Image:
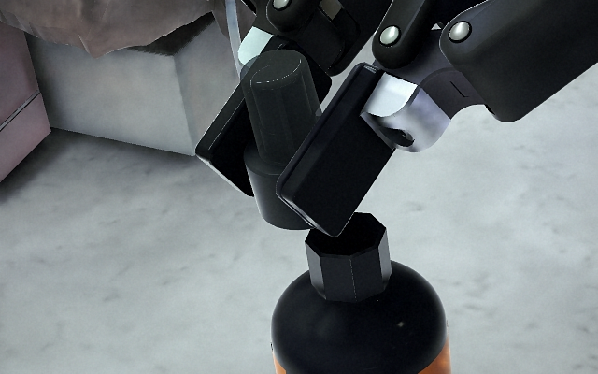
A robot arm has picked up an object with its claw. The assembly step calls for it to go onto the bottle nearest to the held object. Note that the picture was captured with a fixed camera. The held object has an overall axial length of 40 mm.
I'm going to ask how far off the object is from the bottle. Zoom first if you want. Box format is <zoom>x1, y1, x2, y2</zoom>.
<zoom>220, 0, 510, 290</zoom>
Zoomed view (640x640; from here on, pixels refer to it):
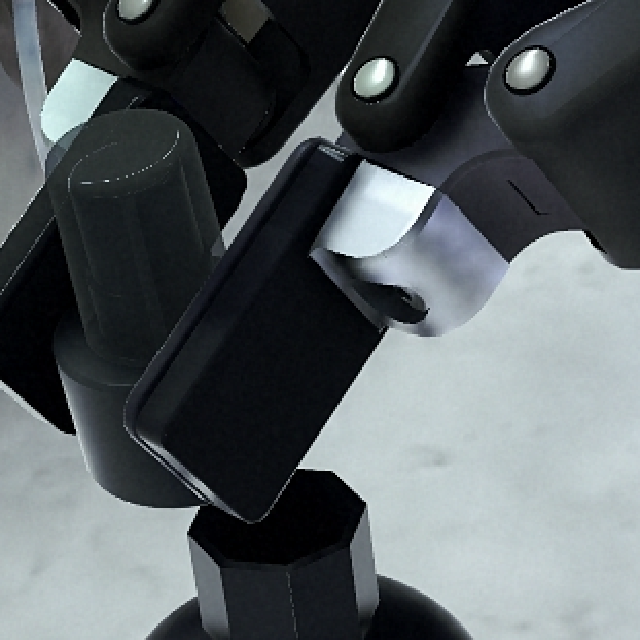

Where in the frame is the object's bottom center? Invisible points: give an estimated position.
(195, 439)

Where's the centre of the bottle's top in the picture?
(276, 517)

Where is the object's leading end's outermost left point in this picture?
(85, 463)

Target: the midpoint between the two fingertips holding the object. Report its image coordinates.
(92, 432)

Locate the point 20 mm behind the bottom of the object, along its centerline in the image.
(157, 298)

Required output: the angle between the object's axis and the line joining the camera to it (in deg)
54

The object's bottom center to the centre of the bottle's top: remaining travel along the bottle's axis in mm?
8.4 mm

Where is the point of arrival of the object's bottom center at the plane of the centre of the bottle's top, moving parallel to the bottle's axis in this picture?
(205, 498)

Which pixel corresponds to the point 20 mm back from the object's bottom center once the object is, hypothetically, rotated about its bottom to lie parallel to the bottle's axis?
(171, 292)

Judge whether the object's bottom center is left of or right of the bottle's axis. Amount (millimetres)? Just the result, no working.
7.9 mm left

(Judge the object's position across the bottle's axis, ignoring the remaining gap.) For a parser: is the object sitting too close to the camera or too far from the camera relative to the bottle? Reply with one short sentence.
It is too far from the camera.

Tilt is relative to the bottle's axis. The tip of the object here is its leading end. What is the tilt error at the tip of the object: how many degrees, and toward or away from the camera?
2° away from the camera

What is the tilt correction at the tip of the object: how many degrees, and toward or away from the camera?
2° toward the camera

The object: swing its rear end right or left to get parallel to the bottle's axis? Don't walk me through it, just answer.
right

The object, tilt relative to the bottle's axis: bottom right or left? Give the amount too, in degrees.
5° right

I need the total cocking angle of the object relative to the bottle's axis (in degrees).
5
